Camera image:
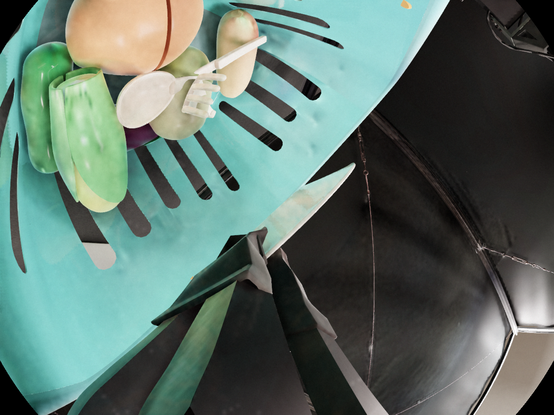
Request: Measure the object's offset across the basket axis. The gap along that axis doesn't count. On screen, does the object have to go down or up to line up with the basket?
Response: Up
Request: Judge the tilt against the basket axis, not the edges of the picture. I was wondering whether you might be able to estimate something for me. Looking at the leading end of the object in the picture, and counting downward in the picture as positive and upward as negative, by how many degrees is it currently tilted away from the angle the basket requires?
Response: -3°
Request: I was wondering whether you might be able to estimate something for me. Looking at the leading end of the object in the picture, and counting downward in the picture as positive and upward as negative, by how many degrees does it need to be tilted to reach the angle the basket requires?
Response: +3°
